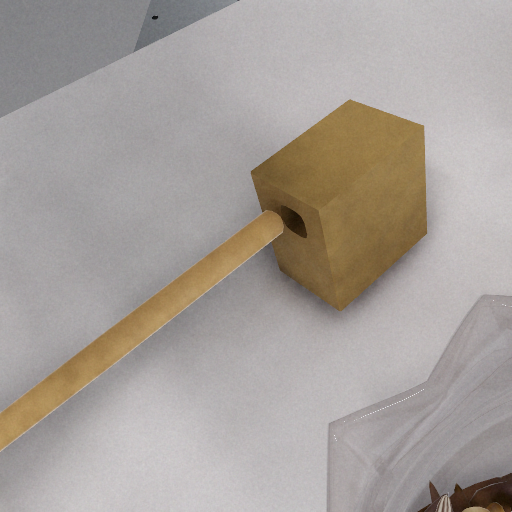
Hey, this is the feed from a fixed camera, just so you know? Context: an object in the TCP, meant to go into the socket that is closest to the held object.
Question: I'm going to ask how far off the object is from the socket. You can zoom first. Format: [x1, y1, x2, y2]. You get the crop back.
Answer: [190, 150, 330, 290]
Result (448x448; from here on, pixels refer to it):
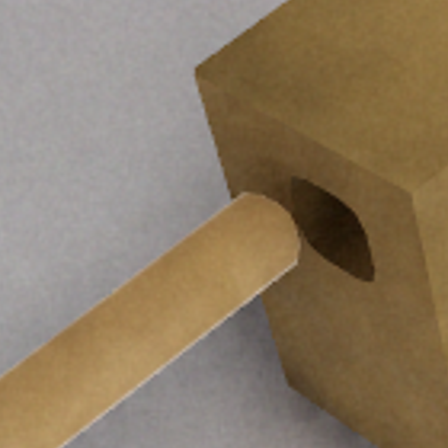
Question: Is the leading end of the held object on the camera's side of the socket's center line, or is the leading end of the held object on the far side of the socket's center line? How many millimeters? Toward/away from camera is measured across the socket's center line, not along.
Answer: 3.6 mm to the far side
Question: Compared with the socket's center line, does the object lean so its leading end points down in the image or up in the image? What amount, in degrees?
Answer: 0 degrees
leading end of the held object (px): [277, 222]
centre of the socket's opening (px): [331, 229]
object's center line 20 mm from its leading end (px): [113, 348]
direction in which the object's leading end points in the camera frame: [0.74, -0.58, 0.34]
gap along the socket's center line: 2.2 mm
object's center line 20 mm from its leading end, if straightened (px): [114, 350]
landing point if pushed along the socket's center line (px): [294, 208]
